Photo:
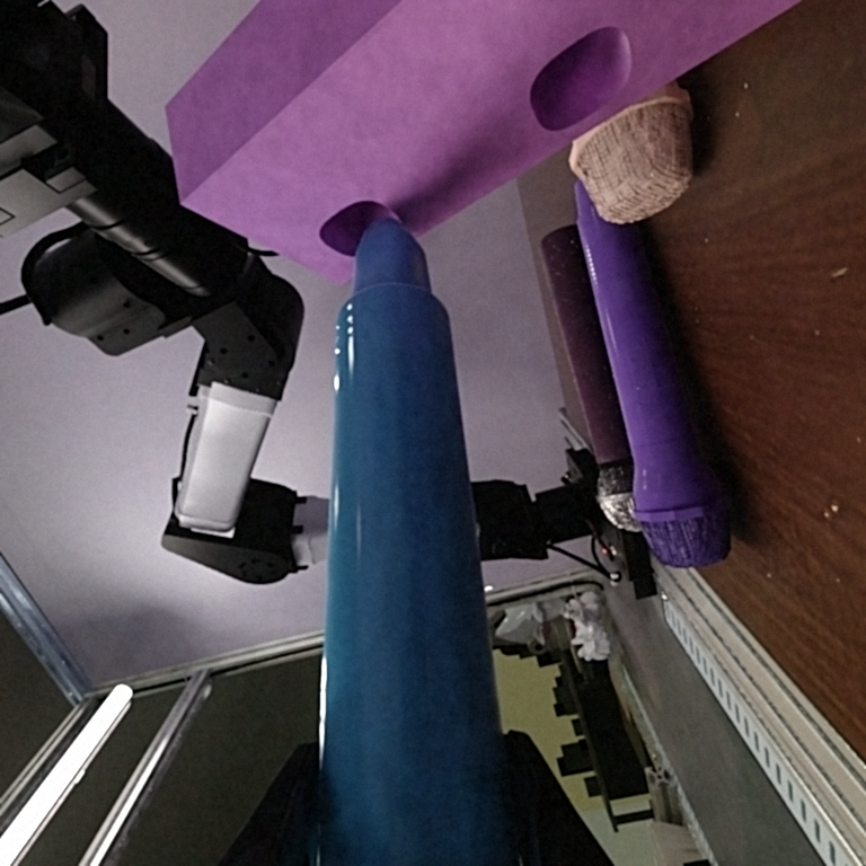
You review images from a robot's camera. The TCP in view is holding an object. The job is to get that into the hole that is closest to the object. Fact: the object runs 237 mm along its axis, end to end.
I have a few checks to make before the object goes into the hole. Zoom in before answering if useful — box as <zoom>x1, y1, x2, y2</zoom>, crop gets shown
<zoom>240, 80, 610, 450</zoom>
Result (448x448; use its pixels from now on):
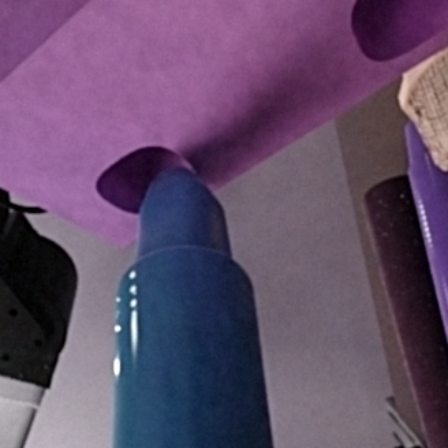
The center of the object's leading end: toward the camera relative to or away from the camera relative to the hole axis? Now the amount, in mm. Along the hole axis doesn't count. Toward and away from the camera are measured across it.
2.6 mm away
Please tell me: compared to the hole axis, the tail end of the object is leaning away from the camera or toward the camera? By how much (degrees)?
17° toward
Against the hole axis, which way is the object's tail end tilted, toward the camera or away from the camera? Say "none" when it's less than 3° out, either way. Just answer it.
Toward
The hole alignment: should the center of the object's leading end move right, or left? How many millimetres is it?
8.4 mm left
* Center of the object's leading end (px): [181, 193]
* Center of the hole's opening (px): [146, 182]
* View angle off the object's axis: 39°
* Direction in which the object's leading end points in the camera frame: [-0.07, -0.88, 0.47]
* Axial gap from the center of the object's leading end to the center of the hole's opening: 3.8 mm
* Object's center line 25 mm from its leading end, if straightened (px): [203, 276]
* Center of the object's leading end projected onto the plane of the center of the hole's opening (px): [178, 181]
